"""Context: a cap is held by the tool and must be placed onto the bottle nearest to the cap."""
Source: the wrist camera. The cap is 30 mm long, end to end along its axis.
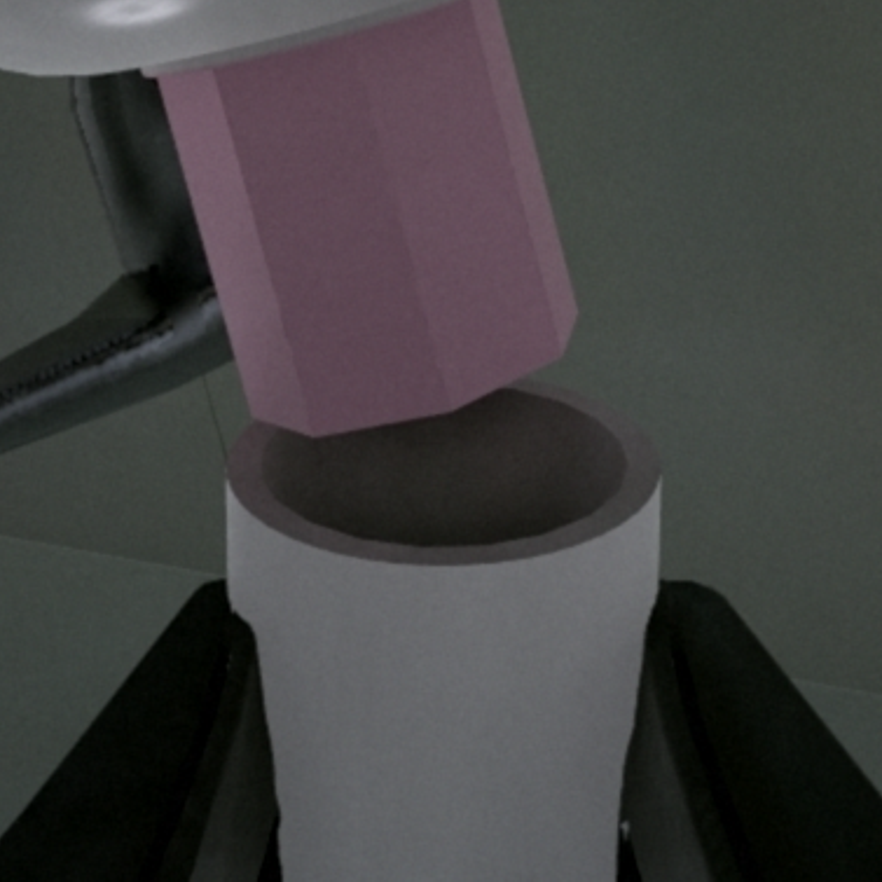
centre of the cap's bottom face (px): (444, 456)
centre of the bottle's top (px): (419, 364)
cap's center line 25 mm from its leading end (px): (441, 867)
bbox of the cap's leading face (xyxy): [225, 371, 661, 565]
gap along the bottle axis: 5.2 mm
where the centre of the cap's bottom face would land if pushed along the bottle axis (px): (419, 365)

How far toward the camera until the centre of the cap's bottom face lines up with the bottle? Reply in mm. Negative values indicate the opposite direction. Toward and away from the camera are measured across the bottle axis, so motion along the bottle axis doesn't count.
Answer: -0.2

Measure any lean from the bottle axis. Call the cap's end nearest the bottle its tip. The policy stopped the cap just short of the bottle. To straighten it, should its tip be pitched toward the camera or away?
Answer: Its tip should be pitched away from the camera.

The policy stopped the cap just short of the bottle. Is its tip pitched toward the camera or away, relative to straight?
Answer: Its tip is pitched toward the camera.

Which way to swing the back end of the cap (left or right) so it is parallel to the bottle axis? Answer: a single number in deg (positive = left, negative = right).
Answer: -14.5

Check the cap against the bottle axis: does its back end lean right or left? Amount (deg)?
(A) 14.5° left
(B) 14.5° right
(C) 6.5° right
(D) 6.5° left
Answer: A
